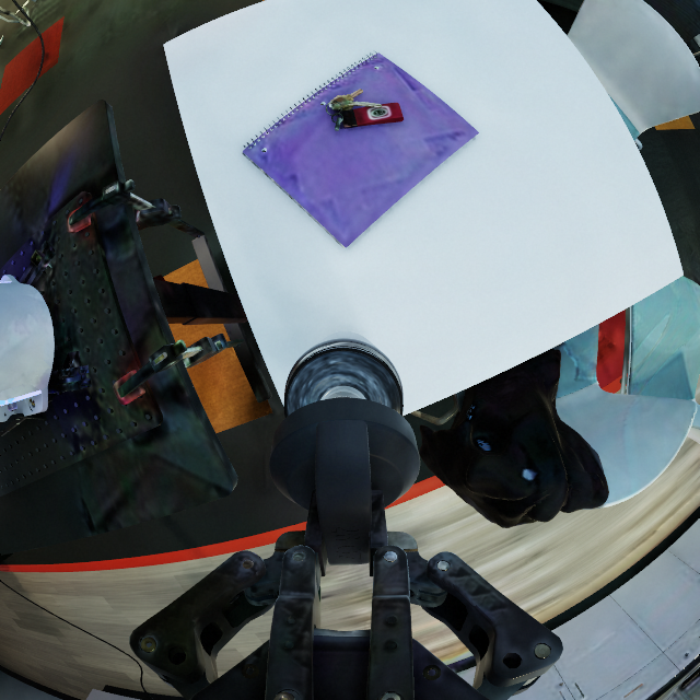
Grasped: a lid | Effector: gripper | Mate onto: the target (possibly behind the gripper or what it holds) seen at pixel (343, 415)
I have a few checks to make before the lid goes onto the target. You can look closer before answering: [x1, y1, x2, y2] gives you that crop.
[250, 320, 520, 590]
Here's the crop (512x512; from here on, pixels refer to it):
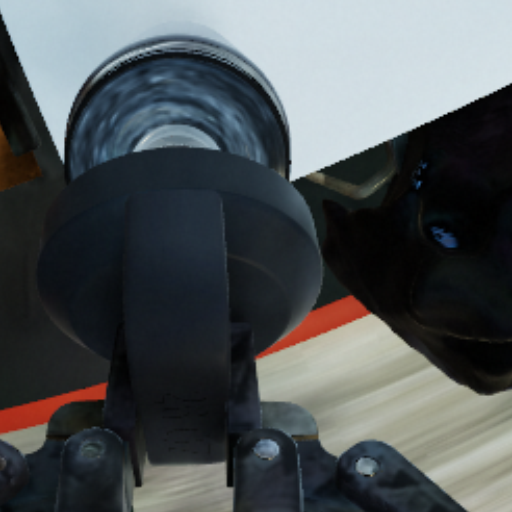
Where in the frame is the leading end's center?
[178, 250]
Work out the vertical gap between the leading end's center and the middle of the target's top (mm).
24.0 mm
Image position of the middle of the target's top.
[176, 181]
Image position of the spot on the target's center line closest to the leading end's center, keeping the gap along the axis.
[175, 204]
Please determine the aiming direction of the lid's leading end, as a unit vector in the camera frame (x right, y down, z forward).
[-0.03, -0.53, 0.85]
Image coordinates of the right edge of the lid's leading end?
[312, 247]
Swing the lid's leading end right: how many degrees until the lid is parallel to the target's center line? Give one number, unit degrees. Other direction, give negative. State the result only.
2
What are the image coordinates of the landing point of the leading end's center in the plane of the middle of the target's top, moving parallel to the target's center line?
[179, 222]
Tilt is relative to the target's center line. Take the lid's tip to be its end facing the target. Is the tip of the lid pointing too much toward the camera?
Yes
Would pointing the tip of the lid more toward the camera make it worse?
Yes
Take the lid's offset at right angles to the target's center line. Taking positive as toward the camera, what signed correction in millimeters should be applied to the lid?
+13.2 mm
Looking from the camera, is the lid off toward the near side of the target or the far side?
Far side
